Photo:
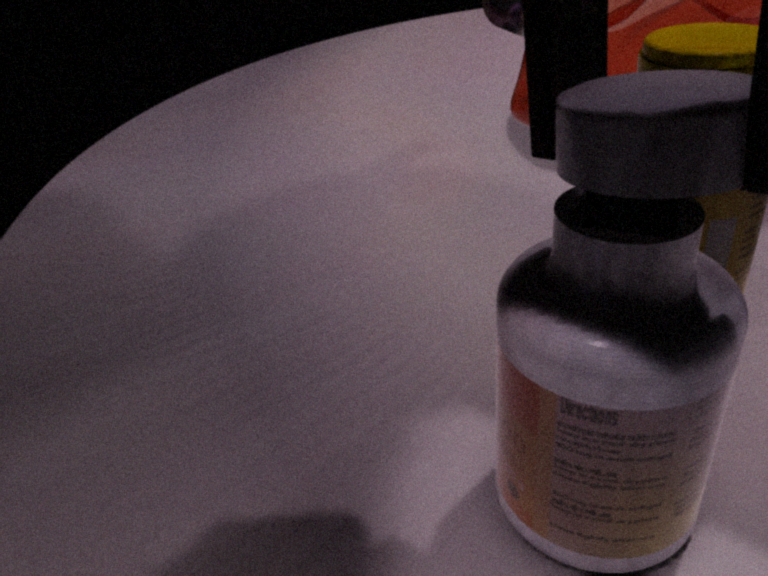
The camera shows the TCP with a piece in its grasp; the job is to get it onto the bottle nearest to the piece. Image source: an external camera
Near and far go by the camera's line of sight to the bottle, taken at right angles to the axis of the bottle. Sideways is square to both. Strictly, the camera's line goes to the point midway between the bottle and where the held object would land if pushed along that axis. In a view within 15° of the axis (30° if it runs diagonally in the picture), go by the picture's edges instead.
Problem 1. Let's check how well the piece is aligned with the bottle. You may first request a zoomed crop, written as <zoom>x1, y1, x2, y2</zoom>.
<zoom>378, 0, 768, 390</zoom>
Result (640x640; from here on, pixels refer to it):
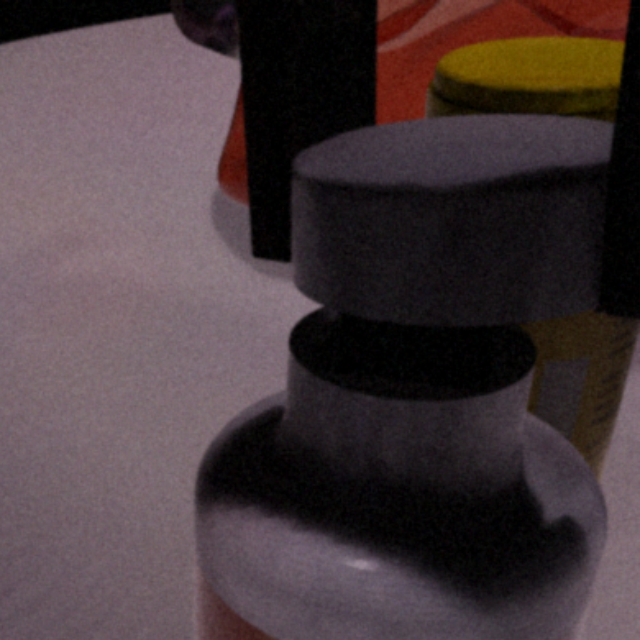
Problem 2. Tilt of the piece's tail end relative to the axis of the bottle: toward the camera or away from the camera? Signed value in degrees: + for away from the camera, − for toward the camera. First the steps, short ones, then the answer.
If it were straight, the piece would be seen about 67° from end-on
It's seen about 72° from end-on
Its tail end leans 72 - 67 = 5° away from the camera, so its bottom points toward the camera
Final answer: 5
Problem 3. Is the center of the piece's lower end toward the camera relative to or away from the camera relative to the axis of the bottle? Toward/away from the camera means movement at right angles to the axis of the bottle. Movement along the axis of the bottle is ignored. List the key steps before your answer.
Bottom at (456, 268), bottle at (408, 343)
Gap along the axis ≈ 11.9 mm
Pushed straight on, it lands at (443, 354)
Its miss has a component of 8.6 px toward the camera
Scale that way ≈ 3.49 px/mm
Offset = 8.6 / 3.49 = 2.5 mm
Final answer: Toward
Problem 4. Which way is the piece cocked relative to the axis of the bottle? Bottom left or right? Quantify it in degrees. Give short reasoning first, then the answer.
Bottom at (456, 268)
10 mm back along its center line: (462, 186)
If it were straight, that would be at (467, 188)
The difference has a component of 5.7 px left
At about 9.12 px/mm, that's 5.7 / 9.12 = 0.6 mm
Its tail end leans asin(0.6 / 10) = 3° that way, so its bottom points right
Final answer: Right, 3°
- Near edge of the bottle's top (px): (399, 400)
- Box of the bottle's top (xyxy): [289, 294, 536, 400]
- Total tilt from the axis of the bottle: 6°
